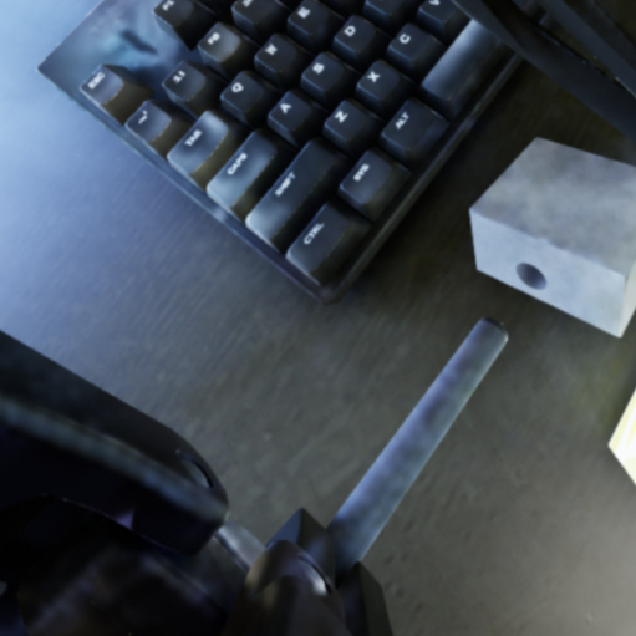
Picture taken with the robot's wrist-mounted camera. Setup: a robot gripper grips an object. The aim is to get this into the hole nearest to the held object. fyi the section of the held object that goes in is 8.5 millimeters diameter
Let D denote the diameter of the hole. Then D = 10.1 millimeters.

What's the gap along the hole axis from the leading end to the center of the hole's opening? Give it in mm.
20.8 mm

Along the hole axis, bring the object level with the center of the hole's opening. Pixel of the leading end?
(537, 268)

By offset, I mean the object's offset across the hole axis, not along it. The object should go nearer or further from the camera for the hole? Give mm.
Further, 5.1 mm.

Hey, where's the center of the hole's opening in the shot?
(531, 276)

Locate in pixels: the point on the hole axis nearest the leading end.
(492, 330)

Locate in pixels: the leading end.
(498, 323)

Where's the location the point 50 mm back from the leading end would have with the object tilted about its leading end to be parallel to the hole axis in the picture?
(365, 509)

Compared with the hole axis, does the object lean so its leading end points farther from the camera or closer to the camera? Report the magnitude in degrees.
Farther, 4°

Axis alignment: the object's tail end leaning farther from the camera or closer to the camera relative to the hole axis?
Closer
